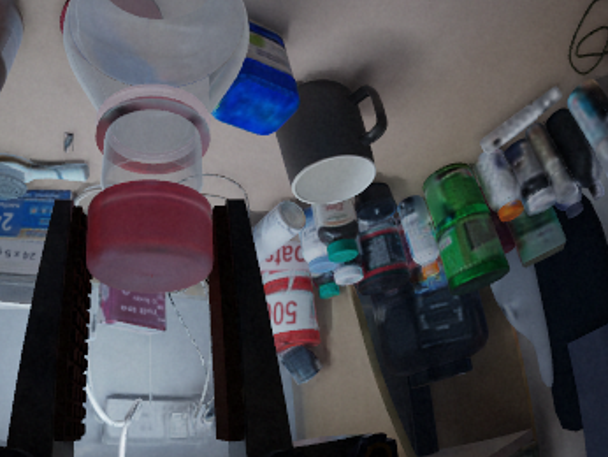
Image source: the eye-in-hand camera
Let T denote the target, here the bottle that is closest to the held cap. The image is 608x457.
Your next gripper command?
Move the held cap 4.7 mm to the near side. Then slide it straight on.
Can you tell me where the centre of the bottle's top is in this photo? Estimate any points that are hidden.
(151, 186)
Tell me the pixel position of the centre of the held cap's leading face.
(150, 213)
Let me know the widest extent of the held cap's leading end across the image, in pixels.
124
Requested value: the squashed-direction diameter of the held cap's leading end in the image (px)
62
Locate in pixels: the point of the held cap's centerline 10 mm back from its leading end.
(149, 248)
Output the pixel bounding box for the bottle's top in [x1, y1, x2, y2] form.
[100, 155, 203, 212]
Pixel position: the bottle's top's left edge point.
(100, 185)
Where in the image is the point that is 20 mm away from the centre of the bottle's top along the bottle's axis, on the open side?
(150, 259)
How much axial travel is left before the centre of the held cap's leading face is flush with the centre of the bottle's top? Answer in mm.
5.2 mm
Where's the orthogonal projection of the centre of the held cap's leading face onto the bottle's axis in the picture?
(151, 204)
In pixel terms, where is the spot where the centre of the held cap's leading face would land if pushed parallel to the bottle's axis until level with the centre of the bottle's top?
(150, 196)
